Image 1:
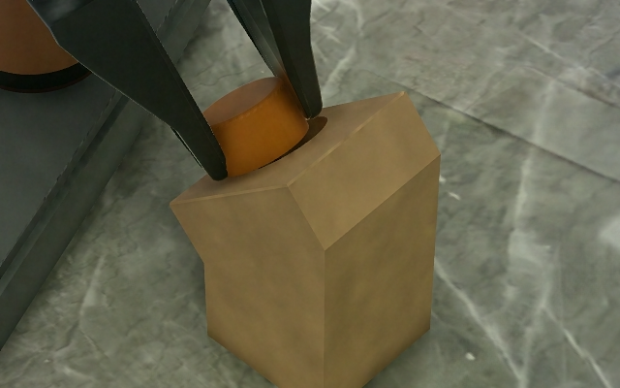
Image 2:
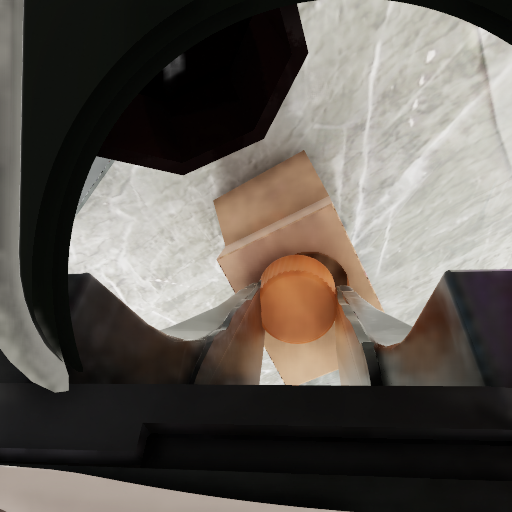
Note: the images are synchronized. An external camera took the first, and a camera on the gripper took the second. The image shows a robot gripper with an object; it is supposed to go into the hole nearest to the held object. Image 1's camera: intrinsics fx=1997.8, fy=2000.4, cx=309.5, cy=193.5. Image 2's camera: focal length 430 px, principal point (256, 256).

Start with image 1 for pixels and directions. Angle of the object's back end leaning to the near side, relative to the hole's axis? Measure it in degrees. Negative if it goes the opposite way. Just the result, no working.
4
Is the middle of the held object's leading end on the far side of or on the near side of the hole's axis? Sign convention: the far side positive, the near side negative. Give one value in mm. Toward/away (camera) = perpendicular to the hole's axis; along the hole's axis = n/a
-0.4
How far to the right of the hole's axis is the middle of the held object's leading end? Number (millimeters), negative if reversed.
-4.8
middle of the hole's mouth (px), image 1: (281, 144)
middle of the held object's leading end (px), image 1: (263, 148)
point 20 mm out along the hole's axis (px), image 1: (246, 83)
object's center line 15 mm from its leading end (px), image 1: (238, 102)
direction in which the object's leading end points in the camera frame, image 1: [0.46, 0.83, 0.32]
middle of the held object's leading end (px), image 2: (296, 290)
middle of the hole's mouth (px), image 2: (309, 289)
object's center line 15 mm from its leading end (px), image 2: (296, 308)
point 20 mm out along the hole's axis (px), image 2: (310, 310)
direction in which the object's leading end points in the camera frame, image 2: [0.10, -0.33, 0.94]
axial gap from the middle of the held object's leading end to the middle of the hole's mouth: 1.6 mm
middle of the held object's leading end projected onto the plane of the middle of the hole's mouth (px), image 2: (296, 289)
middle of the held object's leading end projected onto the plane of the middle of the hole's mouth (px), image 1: (266, 153)
